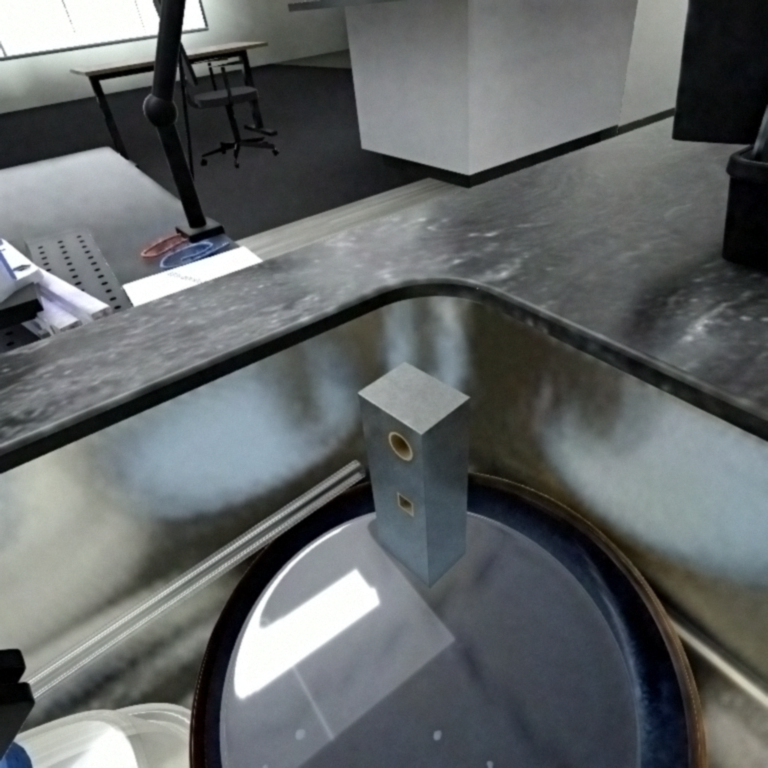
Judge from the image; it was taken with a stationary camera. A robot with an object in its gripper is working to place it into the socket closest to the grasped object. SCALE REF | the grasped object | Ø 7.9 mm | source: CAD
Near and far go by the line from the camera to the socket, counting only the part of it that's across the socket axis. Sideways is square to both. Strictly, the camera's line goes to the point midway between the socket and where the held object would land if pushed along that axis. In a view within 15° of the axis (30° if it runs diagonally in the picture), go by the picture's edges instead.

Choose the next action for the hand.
Swing the object's tail end 2 degrees toward the bottom of the picture and 3 degrees away from the viewer, pivoting on its leading end. Move the object 2.9 mm toward the bottom of the picture and 6.7 mm toward the viewer. Then push it straight in.
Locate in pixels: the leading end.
[359, 468]
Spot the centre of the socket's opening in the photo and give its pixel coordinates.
[400, 446]
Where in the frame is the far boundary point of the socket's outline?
[395, 450]
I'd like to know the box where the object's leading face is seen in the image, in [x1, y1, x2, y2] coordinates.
[353, 459, 365, 476]
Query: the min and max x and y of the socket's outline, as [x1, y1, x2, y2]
[390, 434, 410, 458]
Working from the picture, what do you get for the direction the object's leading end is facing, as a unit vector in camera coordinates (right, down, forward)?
[0.73, -0.43, 0.53]
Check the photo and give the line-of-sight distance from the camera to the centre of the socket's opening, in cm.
22.0 cm
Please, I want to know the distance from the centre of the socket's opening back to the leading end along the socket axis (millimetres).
18.0 mm
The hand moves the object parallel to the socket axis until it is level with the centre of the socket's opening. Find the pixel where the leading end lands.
[390, 445]
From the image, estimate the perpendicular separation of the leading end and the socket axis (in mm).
7.3 mm
